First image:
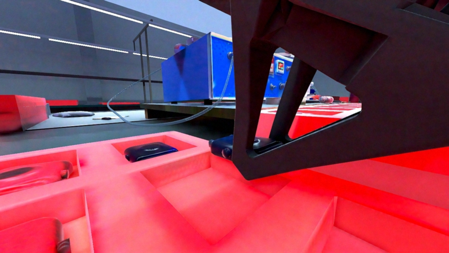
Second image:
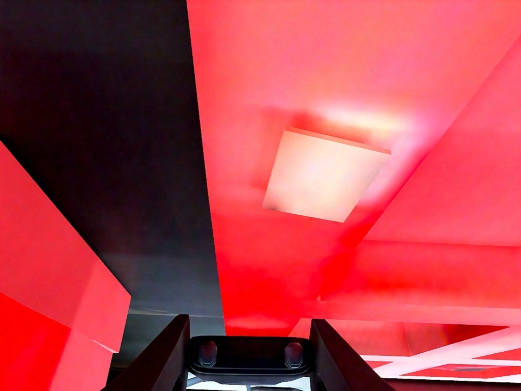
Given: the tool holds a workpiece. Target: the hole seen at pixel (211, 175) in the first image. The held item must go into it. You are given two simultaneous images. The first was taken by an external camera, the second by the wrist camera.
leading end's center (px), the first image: (246, 153)
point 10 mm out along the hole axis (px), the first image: (210, 156)
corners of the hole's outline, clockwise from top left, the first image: (138, 171), (210, 150), (293, 180), (211, 248)
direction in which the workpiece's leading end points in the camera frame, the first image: [0.03, 0.99, 0.17]
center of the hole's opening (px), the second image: (368, 341)
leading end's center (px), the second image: (249, 345)
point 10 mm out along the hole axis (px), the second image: (371, 379)
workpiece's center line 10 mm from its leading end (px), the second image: (248, 382)
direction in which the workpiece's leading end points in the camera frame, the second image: [0.01, -0.88, 0.47]
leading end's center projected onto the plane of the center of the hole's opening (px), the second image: (249, 339)
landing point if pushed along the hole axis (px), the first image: (245, 155)

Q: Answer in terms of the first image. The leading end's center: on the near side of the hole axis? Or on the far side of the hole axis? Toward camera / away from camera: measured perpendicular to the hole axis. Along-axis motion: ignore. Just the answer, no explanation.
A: far side

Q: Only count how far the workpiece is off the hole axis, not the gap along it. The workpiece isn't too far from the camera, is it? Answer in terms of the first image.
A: Yes, it is.

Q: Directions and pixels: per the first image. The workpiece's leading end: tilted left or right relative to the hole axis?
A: right

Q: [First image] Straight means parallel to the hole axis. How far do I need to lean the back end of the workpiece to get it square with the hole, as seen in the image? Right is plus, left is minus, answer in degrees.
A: 2°
